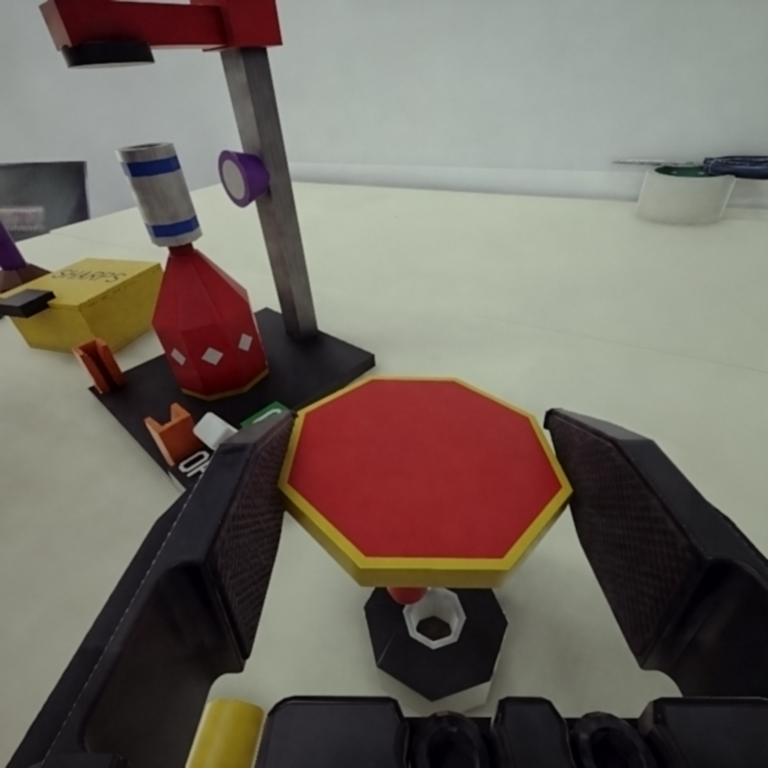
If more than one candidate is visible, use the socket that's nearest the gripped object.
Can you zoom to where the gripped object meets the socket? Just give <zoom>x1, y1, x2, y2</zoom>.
<zoom>280, 450, 500, 670</zoom>
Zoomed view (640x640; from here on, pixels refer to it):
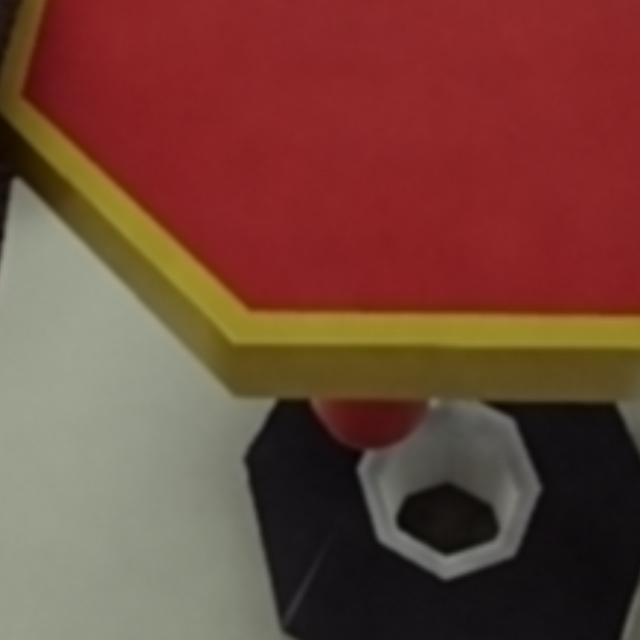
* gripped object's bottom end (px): (368, 401)

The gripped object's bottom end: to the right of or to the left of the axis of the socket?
left
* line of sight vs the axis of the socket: 24 degrees

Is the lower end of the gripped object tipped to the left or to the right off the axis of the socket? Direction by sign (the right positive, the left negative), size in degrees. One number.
-5
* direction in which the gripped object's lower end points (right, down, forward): [-0.03, 0.84, 0.55]

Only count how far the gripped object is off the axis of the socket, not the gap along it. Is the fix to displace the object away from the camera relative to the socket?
No

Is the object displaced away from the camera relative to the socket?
Yes
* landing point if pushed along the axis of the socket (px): (372, 462)
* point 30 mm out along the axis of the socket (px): (451, 336)
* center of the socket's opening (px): (448, 477)
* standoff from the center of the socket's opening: 14.0 mm

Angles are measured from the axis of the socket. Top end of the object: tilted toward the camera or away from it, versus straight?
Away

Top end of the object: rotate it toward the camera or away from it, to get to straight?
Toward
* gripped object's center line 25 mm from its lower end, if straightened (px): (360, 271)
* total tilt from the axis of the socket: 6 degrees
